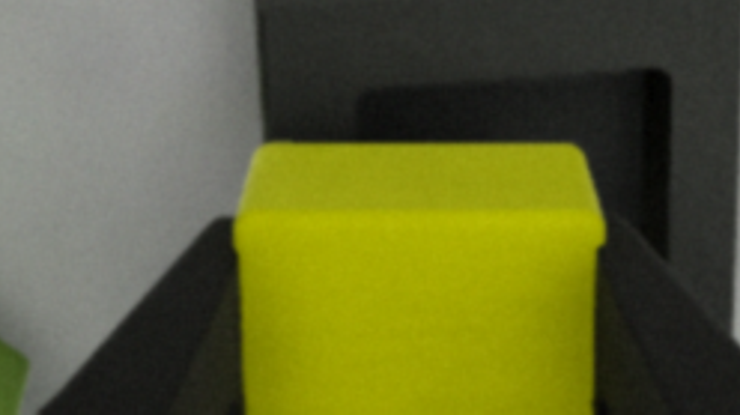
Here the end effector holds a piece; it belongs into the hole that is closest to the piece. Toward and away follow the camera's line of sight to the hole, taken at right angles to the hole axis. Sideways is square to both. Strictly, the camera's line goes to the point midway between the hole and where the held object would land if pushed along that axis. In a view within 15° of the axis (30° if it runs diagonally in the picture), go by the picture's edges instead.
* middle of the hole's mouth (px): (517, 228)
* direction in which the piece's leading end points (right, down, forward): [0.00, -0.27, 0.96]
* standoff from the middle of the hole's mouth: 1.08 cm
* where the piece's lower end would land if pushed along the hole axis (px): (402, 237)
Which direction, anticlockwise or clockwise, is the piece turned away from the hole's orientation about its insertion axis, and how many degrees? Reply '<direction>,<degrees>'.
clockwise,2
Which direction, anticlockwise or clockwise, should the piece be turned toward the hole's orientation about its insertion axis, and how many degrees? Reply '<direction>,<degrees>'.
anticlockwise,2
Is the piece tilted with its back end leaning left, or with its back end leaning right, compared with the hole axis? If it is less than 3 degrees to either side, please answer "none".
left
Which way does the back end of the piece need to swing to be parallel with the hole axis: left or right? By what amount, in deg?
right, 8 degrees
